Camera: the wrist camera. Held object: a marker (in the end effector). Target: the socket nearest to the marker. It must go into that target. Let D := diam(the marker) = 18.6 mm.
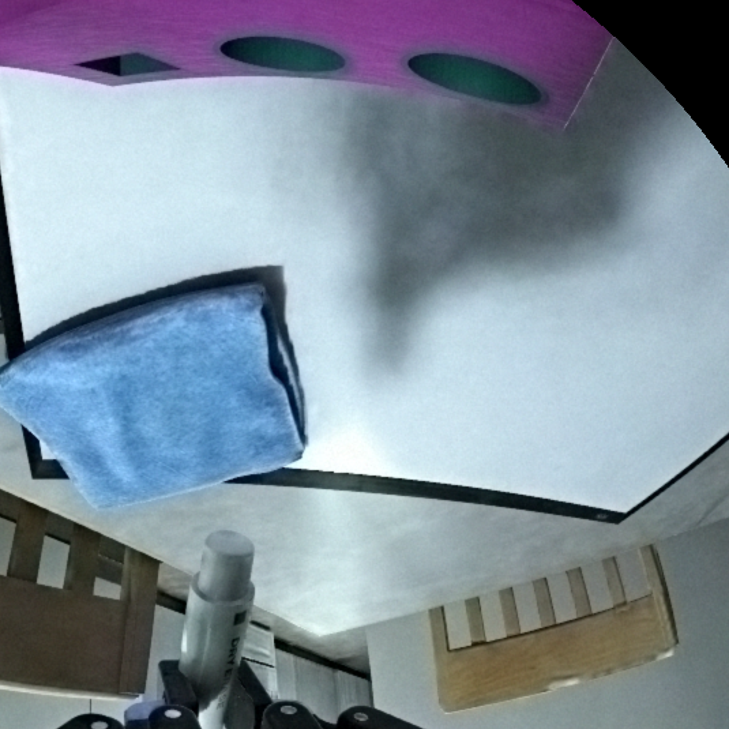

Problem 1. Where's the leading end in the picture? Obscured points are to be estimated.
[230, 541]
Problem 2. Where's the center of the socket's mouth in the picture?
[283, 55]
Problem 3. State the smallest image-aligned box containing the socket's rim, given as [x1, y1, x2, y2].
[220, 36, 345, 71]
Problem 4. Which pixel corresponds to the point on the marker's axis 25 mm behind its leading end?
[217, 616]
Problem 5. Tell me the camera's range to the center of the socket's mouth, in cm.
11.3 cm
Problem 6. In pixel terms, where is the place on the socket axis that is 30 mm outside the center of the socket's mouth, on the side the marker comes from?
[276, 195]
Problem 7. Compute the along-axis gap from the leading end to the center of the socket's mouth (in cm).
11.30
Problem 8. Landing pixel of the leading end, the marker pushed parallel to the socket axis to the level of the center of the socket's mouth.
[281, 54]
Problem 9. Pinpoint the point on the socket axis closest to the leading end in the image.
[231, 541]
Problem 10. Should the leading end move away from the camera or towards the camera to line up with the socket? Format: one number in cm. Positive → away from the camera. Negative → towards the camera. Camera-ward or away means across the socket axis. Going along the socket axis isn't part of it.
0.02
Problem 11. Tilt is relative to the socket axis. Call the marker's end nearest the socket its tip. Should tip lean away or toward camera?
toward
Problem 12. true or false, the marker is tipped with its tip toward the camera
false
